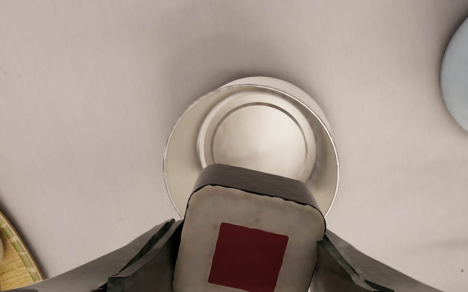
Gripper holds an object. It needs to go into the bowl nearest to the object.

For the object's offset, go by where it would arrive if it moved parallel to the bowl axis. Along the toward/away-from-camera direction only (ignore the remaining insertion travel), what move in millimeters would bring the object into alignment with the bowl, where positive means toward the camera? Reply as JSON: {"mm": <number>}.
{"mm": -20.8}
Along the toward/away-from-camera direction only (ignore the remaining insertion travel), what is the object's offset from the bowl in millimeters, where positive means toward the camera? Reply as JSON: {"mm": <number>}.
{"mm": 20.8}
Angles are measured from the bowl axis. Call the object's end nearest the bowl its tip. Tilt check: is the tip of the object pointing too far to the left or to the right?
left
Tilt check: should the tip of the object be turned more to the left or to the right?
right
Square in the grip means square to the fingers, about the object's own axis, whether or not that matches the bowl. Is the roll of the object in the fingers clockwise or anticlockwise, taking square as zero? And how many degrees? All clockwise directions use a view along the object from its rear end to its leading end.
clockwise, 13 degrees
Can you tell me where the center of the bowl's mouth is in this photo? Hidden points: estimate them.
[247, 174]
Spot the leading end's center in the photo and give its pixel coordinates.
[246, 224]
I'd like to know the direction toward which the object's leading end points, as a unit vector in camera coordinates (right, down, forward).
[0.05, -0.26, 0.96]
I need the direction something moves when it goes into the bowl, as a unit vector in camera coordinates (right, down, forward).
[0.18, -0.27, 0.94]
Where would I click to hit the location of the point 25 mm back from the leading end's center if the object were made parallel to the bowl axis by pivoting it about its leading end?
[235, 259]
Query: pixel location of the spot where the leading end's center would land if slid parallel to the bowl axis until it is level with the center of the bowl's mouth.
[271, 149]
